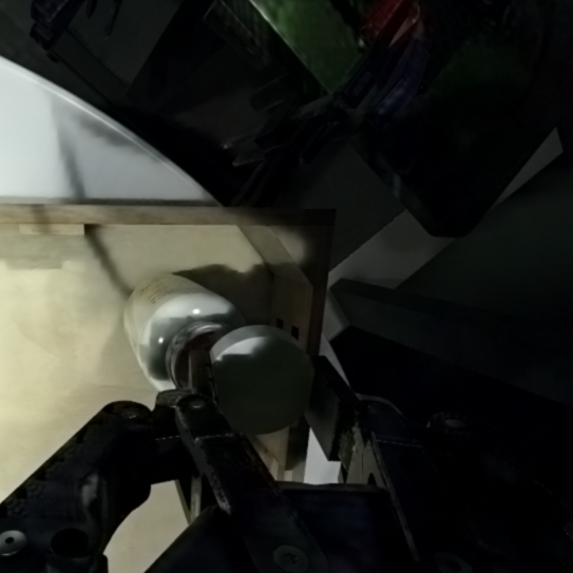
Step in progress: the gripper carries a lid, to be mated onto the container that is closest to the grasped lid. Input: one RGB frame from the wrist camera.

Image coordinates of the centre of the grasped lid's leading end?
(254, 374)

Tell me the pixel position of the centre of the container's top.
(212, 365)

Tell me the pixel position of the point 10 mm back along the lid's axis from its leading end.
(259, 386)

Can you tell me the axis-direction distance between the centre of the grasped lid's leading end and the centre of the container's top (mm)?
27 mm

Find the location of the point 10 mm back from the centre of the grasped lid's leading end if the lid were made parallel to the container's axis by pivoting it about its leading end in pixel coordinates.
(266, 384)

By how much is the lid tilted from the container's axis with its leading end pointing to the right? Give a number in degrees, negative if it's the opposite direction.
13

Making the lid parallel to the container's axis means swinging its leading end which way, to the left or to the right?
Left

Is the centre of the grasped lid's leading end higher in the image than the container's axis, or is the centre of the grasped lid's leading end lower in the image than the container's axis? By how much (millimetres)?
Higher, 6 mm

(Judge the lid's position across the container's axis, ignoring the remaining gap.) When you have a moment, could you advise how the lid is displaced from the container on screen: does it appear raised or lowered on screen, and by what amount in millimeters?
Raised, 6 mm

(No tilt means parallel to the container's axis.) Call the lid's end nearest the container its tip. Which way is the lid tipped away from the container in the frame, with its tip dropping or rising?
rising

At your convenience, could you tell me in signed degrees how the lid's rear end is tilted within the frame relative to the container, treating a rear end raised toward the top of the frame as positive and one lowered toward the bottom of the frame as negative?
-5°

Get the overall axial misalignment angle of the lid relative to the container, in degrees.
14°
